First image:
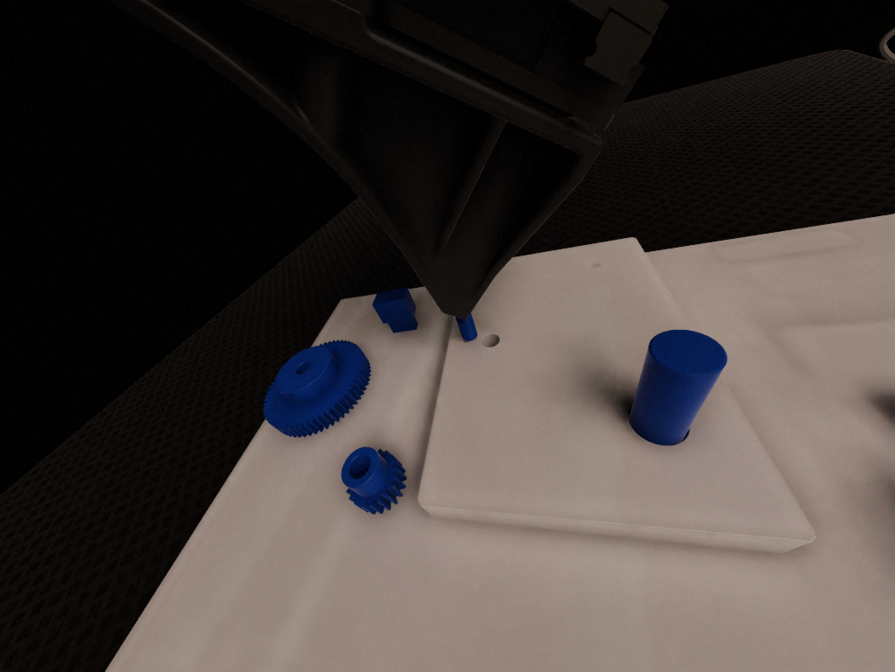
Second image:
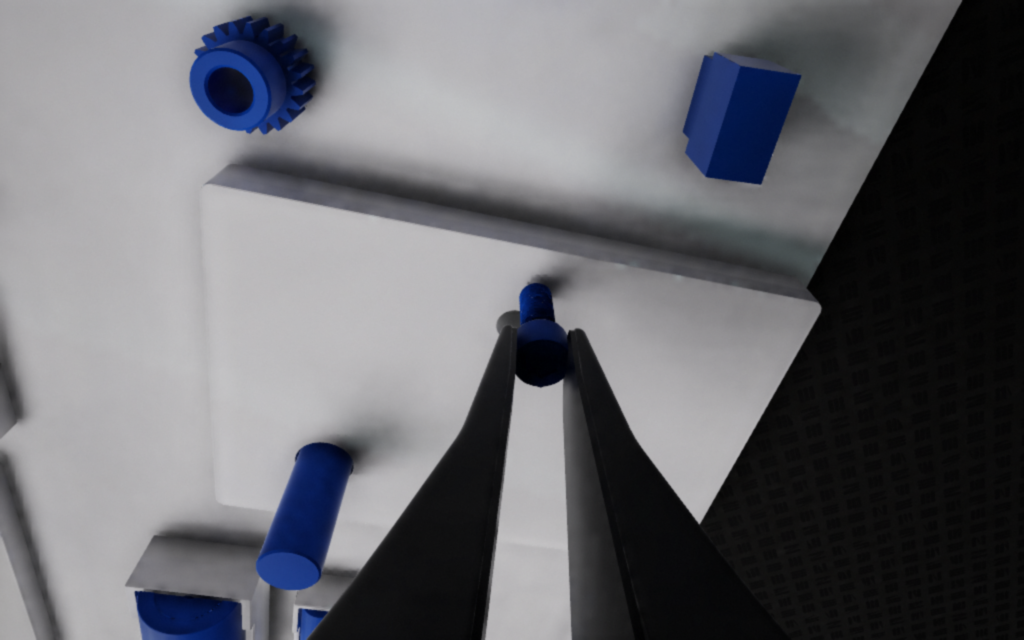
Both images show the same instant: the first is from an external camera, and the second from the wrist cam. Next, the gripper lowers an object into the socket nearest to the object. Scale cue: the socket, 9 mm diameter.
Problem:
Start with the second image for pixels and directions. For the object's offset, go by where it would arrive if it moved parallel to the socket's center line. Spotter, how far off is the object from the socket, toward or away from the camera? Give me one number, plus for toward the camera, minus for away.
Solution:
+9 mm
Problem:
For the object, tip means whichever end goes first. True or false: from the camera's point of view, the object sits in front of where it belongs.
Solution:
True
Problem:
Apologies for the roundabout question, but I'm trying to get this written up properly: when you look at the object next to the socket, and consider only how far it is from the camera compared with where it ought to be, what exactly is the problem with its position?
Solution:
It's too close to the camera
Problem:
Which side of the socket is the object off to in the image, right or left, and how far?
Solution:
Right, 6 mm
